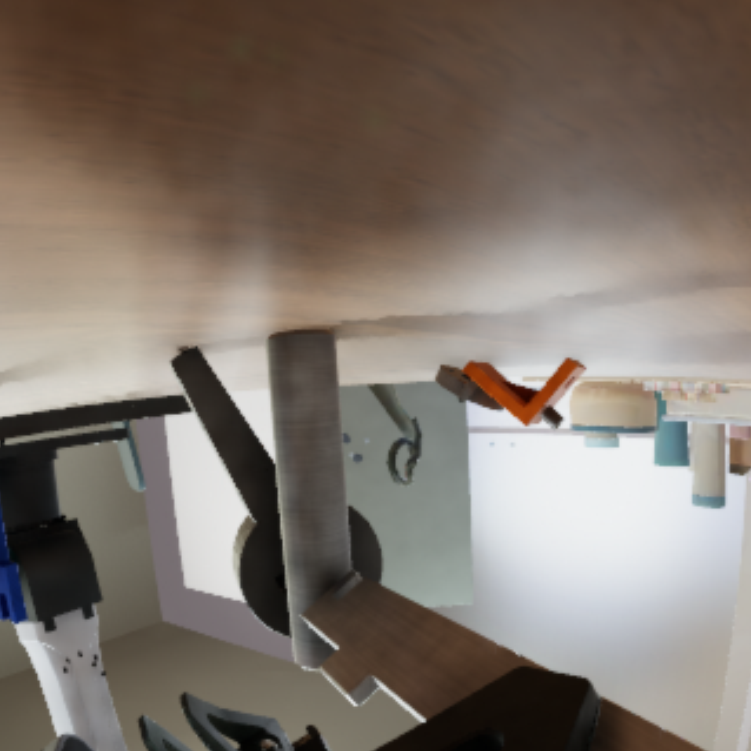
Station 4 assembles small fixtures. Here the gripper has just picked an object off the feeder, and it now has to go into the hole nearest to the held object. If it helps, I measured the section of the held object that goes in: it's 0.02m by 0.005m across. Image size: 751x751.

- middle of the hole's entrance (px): (312, 570)
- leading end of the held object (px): (331, 598)
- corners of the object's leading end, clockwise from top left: (300, 614), (351, 569), (361, 581), (310, 627)
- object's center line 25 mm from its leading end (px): (363, 619)
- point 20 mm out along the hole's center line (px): (327, 585)
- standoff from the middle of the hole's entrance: 27.9 mm
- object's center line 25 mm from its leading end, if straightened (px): (355, 624)
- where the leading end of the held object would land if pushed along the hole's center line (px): (310, 575)
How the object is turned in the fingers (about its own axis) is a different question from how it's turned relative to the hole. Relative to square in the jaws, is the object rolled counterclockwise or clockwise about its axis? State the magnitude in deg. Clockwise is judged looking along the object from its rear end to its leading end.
1° counterclockwise
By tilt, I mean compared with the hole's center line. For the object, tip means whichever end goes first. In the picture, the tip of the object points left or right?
left
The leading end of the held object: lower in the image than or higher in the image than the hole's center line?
lower
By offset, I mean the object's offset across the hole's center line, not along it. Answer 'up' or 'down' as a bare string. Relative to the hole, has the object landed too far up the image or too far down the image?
down
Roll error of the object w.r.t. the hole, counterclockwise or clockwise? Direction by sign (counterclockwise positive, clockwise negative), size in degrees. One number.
7
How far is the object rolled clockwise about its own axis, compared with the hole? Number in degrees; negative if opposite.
-7
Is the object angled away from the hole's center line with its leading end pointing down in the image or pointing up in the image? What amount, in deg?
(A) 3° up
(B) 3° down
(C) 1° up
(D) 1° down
B
